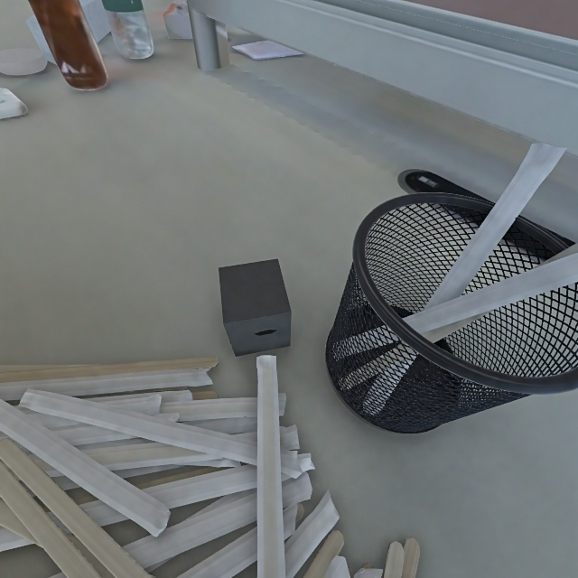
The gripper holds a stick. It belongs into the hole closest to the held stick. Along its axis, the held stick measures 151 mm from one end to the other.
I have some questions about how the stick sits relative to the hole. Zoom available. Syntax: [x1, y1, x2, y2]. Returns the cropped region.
[180, 290, 340, 450]
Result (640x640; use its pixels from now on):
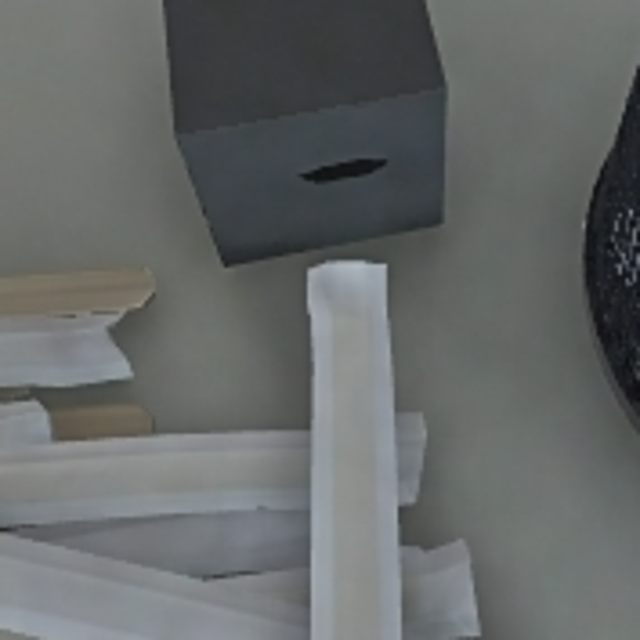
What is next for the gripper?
Tilt the stick's back end 9 degrees to the right, pivoting on its leading end. Shift the stick 1.6 mm to the right. Then slide it straight in.
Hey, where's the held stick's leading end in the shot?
(347, 263)
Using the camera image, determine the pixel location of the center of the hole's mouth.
(343, 170)
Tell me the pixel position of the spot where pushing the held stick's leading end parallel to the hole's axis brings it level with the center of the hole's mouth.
(331, 170)
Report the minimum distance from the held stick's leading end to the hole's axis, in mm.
1.7 mm
